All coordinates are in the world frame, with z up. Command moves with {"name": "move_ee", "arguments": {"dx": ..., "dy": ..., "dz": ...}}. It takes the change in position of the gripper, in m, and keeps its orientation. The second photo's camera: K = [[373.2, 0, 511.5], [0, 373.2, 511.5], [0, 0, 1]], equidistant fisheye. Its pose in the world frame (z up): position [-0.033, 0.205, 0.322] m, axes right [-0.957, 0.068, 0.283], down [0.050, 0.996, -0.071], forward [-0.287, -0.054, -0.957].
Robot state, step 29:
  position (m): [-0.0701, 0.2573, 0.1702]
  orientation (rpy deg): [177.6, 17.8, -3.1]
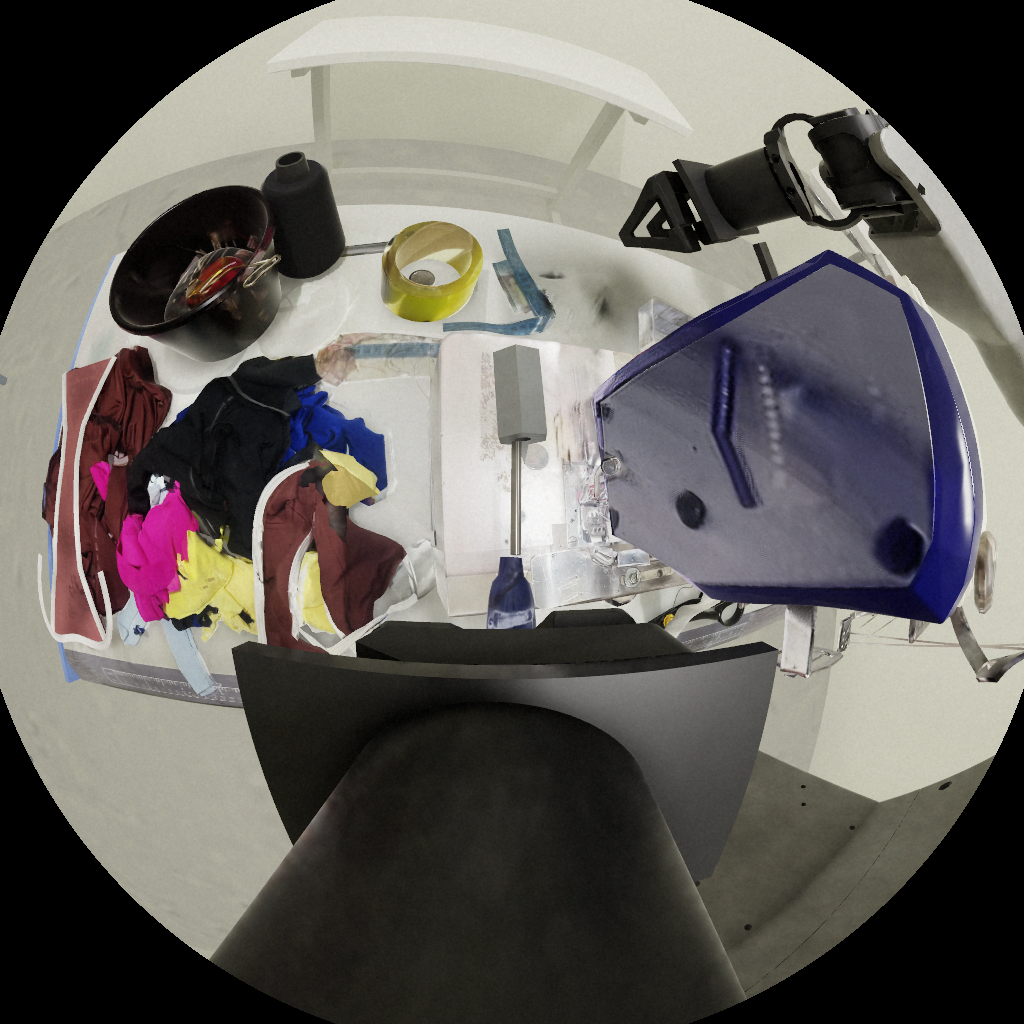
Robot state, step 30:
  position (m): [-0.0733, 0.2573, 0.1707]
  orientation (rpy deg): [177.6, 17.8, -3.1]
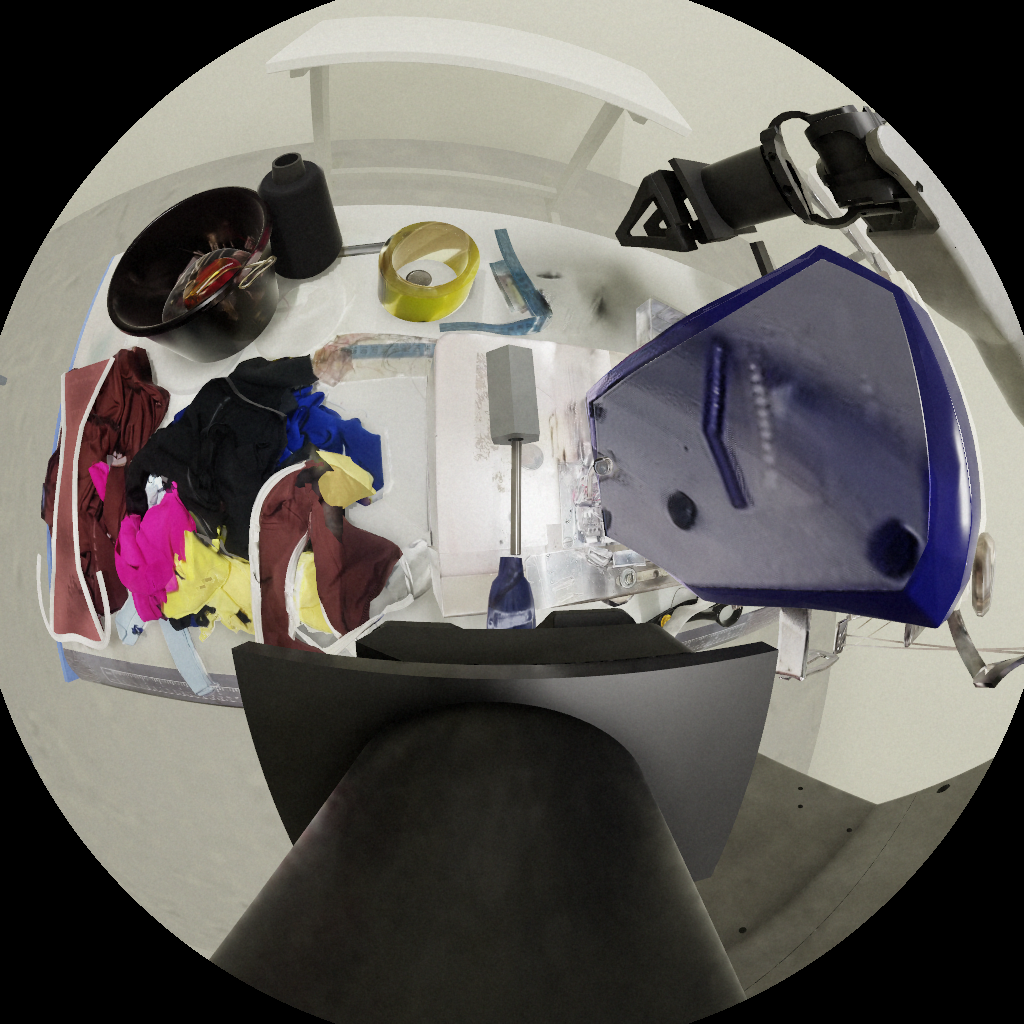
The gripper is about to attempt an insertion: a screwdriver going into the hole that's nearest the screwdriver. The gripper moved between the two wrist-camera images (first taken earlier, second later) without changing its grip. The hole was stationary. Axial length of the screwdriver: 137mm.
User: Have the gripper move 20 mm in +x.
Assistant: {"name": "move_ee", "arguments": {"dx": 0.0200, "dy": 0.0000, "dz": 0.0000}}
